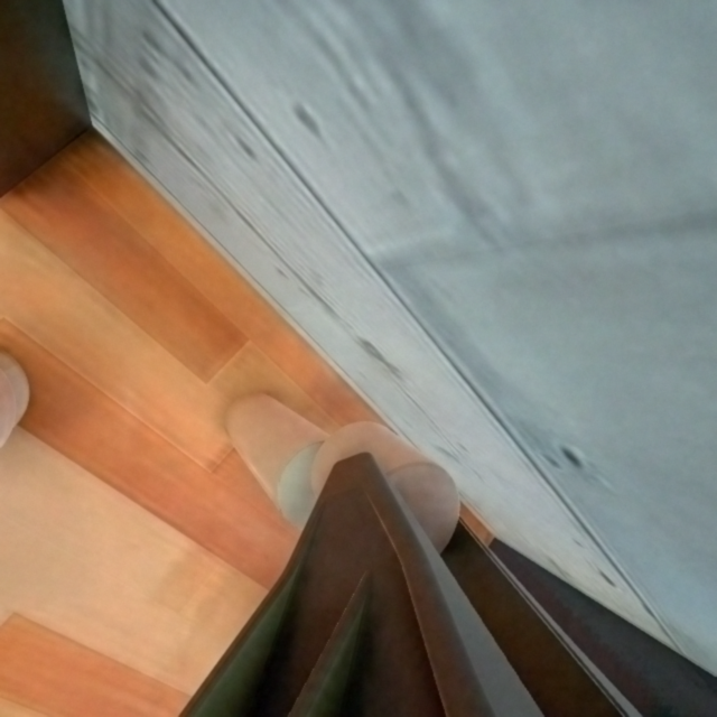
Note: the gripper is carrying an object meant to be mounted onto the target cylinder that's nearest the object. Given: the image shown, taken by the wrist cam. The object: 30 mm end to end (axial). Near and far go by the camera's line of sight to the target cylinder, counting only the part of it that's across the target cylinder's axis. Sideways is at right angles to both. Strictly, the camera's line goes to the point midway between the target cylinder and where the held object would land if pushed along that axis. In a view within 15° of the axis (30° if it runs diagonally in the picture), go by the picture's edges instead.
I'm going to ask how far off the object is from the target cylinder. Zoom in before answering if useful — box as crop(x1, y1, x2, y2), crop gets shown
crop(180, 310, 420, 550)
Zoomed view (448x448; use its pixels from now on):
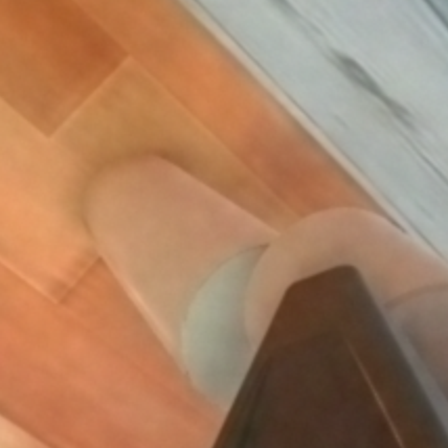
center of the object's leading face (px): (333, 296)
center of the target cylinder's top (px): (265, 329)
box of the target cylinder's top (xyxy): [180, 243, 342, 414]
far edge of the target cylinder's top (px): (322, 374)
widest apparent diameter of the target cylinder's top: 182 px
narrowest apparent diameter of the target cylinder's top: 150 px
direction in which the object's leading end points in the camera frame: [-0.39, -0.18, 0.90]
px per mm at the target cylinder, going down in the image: 6.1
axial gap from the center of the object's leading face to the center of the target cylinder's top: 15 mm
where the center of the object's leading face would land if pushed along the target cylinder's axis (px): (293, 267)
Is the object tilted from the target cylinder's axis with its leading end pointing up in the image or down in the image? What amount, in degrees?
up, 6°
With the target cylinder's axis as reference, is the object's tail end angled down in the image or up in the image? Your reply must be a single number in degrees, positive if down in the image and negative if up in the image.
6
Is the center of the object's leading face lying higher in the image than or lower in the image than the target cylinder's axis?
higher
